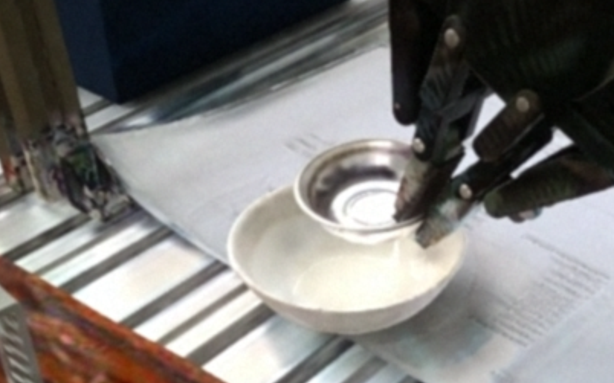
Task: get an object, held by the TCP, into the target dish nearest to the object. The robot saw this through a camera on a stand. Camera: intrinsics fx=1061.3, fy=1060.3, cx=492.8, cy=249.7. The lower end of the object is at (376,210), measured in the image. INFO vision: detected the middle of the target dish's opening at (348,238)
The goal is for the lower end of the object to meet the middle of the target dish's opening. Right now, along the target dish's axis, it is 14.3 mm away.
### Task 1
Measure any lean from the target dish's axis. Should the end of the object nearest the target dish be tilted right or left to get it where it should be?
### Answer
left
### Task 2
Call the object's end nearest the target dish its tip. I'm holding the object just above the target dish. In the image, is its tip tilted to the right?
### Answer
Yes
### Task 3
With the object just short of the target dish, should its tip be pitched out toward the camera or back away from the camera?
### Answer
Out toward the camera
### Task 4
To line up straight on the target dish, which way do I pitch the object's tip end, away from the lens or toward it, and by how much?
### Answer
Toward the lens, 4°
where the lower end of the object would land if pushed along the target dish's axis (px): (376,238)
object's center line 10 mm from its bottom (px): (374,191)
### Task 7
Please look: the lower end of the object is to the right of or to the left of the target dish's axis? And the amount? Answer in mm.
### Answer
right, 12 mm
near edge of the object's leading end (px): (378,246)
